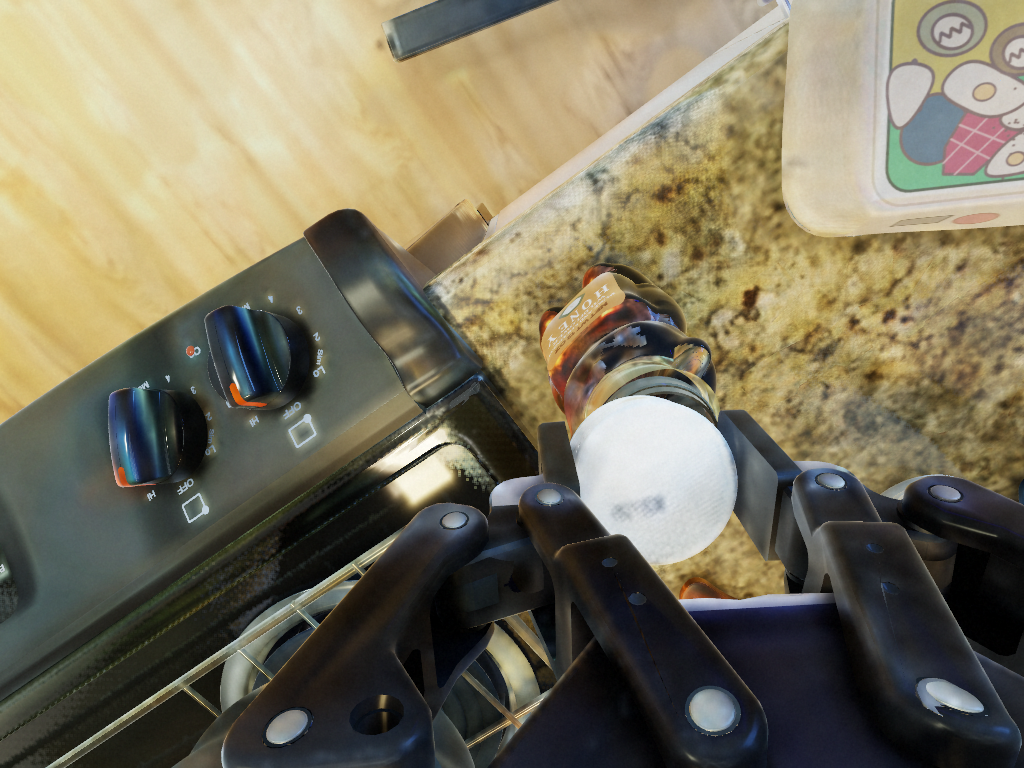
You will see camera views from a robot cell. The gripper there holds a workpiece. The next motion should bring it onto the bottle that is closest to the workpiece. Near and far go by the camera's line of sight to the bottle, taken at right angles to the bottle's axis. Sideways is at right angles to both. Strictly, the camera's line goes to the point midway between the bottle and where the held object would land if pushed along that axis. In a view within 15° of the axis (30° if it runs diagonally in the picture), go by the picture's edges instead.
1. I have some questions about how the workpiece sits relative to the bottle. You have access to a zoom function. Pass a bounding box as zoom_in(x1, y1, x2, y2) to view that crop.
zoom_in(510, 340, 770, 600)
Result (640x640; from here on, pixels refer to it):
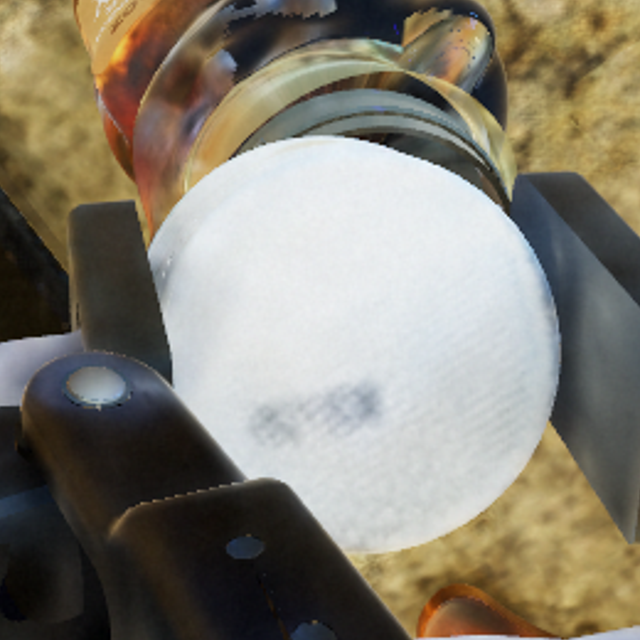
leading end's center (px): [320, 323]
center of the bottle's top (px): [373, 261]
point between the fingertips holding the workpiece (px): [321, 258]
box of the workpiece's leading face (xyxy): [132, 136, 508, 510]
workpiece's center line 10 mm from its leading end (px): [339, 339]
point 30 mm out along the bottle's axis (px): [441, 394]
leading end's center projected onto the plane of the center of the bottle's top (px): [304, 283]
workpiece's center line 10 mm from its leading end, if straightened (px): [338, 369]
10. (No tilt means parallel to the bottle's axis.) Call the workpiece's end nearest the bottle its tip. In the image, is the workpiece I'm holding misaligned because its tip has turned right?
No
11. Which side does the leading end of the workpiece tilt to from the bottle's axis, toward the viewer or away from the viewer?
away
